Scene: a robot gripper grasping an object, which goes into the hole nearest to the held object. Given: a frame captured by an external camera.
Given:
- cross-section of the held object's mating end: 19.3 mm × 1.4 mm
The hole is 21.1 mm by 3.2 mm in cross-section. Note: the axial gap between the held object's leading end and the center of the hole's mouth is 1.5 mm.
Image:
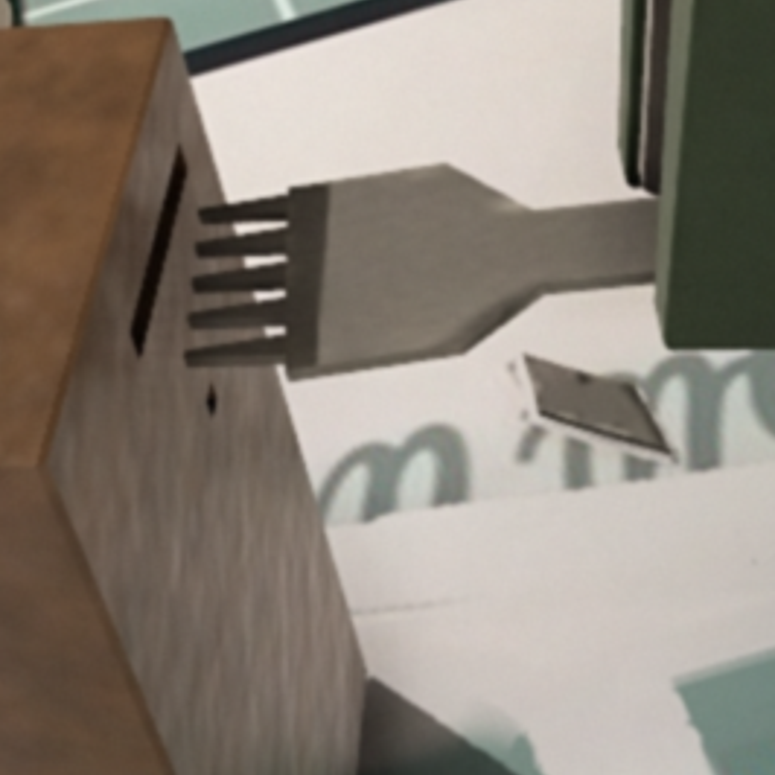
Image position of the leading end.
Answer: (188, 286)
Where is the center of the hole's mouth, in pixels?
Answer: (160, 246)
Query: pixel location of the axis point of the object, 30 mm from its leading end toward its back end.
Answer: (571, 244)
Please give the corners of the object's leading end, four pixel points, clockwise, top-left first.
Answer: (190, 209), (193, 219), (186, 369), (183, 359)
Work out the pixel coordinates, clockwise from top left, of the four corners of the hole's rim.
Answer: (179, 141), (187, 169), (139, 362), (129, 333)
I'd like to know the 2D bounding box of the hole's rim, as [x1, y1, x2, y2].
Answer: [129, 141, 187, 362]
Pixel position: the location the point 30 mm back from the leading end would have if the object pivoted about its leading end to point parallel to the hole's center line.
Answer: (574, 279)
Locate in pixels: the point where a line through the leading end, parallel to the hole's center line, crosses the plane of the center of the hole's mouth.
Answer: (170, 286)
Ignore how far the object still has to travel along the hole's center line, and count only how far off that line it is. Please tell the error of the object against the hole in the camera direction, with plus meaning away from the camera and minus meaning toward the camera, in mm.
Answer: +2.5 mm
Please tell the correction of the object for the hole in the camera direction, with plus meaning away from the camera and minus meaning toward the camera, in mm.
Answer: -2.5 mm
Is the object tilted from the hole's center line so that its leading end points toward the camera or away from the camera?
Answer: toward
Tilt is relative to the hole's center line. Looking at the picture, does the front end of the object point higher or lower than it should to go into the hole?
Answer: lower
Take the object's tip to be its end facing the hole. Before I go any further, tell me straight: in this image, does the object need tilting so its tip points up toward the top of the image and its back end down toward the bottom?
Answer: Yes
